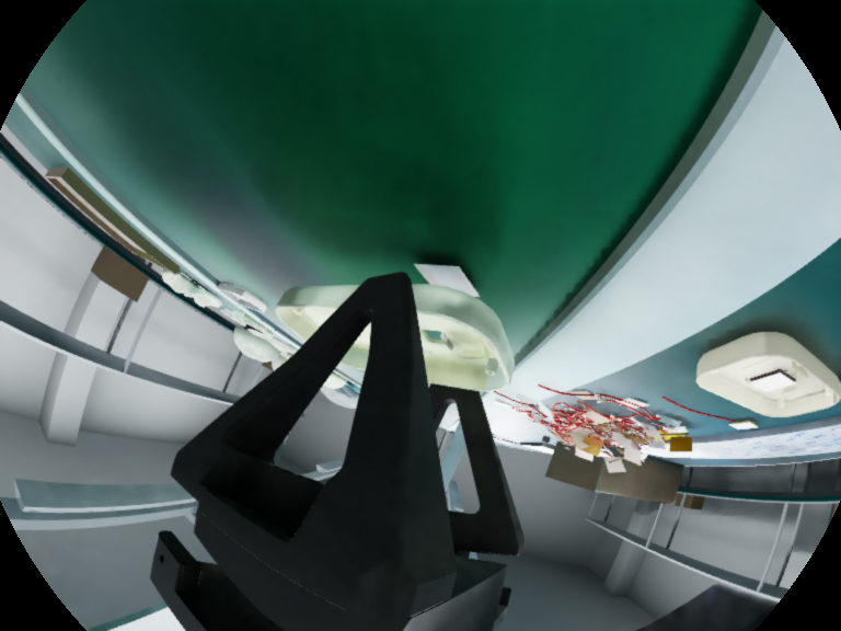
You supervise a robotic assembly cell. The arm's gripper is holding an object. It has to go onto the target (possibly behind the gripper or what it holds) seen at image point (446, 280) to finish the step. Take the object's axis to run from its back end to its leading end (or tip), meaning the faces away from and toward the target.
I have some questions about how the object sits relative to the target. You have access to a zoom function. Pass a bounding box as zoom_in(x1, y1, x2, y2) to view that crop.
zoom_in(190, 140, 550, 500)
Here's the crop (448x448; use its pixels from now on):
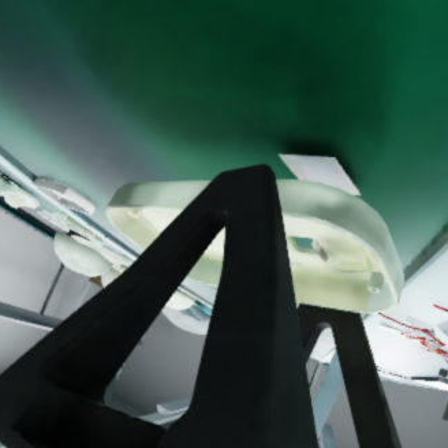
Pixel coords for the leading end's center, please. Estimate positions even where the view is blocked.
(246, 230)
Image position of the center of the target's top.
(319, 175)
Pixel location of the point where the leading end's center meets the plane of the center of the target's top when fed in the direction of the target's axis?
(279, 156)
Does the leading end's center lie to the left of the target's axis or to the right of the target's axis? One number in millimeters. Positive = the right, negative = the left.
-15
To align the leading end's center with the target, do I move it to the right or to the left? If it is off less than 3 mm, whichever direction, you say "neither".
Right
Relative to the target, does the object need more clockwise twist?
No.
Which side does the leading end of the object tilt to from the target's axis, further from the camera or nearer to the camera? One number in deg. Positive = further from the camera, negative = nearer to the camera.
9
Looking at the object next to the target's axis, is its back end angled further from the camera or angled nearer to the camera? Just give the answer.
Nearer
